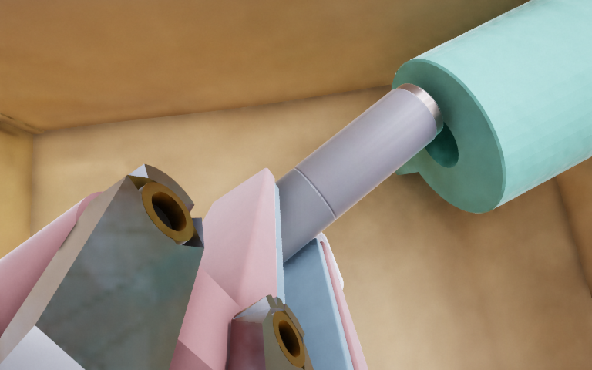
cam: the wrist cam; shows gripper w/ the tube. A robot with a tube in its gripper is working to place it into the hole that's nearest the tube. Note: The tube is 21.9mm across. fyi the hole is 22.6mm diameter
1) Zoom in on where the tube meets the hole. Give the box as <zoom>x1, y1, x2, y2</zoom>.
<zoom>130, 0, 490, 360</zoom>
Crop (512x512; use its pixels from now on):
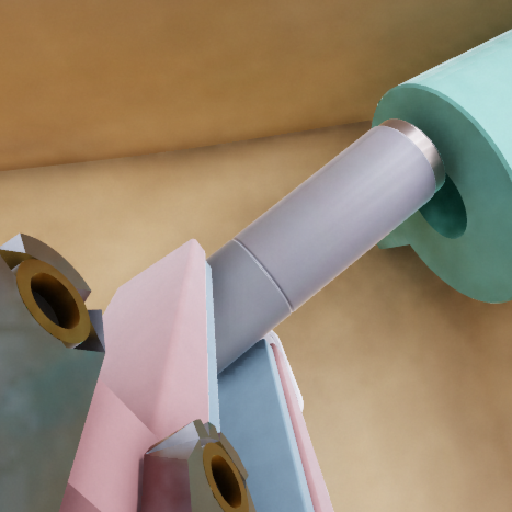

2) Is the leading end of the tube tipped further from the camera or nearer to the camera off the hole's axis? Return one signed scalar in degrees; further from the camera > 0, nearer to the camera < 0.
2

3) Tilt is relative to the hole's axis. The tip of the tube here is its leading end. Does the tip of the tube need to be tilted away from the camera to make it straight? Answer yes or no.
no

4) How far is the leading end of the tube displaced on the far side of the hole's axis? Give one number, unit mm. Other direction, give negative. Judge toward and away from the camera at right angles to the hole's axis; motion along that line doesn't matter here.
-8.7

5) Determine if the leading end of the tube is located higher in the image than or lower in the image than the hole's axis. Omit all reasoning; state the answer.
higher

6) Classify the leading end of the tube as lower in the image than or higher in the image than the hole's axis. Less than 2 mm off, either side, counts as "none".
higher
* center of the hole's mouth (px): [436, 199]
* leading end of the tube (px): [411, 155]
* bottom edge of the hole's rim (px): [456, 238]
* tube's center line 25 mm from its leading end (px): [332, 218]
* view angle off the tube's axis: 61°
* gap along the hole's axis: 4.8 mm
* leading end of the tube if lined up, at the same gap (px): [419, 207]
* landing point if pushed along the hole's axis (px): [428, 146]
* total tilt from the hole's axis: 12°
